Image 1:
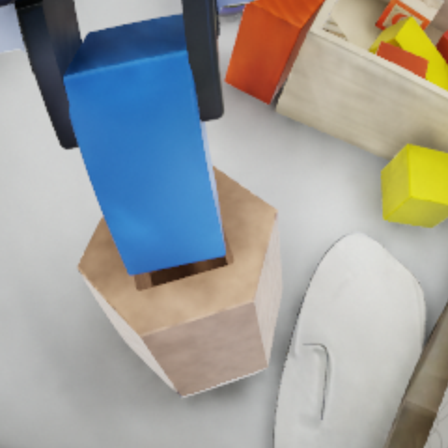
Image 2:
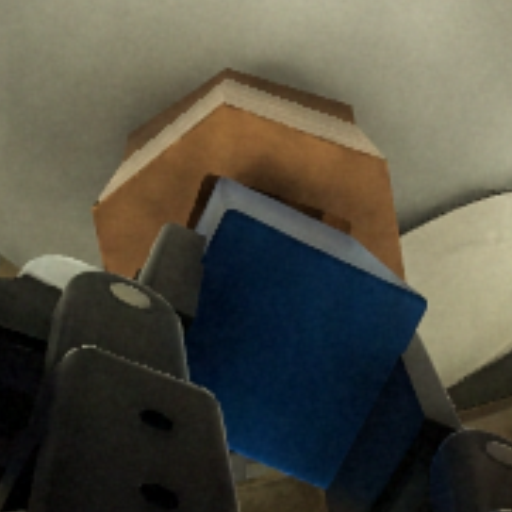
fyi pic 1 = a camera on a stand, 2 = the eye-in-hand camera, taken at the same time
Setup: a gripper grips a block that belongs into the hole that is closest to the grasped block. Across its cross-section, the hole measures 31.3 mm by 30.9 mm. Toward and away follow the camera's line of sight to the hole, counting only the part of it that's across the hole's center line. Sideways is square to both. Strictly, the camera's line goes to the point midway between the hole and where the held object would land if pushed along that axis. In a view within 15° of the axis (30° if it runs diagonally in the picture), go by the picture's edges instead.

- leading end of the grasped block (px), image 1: [175, 231]
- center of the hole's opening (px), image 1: [175, 236]
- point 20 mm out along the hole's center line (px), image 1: [162, 190]
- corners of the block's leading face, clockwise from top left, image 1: [133, 209], [218, 192], [227, 257], [128, 277]
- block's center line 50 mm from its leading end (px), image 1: [137, 76]
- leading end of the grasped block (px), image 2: [255, 274]
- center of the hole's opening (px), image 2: [254, 268]
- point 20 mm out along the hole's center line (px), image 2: [256, 302]
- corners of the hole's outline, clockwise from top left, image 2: [206, 170], [355, 221], [299, 359], [154, 311]
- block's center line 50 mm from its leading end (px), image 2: [275, 334]
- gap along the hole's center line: 3 mm
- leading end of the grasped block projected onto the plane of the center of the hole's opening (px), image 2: [255, 270]
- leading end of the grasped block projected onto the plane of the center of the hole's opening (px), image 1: [177, 237]
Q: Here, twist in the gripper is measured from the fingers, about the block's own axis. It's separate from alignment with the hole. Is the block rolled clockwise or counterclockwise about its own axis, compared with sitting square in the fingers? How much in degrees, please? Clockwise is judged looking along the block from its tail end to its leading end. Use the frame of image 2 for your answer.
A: clockwise, 0.2 degrees
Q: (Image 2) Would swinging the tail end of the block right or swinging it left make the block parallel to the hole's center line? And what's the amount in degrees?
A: left, 2.5 degrees
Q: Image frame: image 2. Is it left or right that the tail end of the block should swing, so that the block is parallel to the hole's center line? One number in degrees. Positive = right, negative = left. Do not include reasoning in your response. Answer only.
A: -2.5
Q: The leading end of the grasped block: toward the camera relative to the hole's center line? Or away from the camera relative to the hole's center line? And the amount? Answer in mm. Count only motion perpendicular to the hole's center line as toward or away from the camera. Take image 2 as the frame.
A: 0 mm
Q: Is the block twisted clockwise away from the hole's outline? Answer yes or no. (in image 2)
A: Yes
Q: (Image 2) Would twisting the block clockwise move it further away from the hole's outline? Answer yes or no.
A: Yes
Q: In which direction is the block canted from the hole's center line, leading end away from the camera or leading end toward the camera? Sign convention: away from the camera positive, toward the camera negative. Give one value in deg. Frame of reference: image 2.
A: 8.2
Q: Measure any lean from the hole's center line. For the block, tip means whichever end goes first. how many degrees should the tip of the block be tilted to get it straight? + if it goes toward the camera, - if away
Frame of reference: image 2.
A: +8.2°
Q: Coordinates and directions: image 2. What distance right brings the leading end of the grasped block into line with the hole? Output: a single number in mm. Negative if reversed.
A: 0
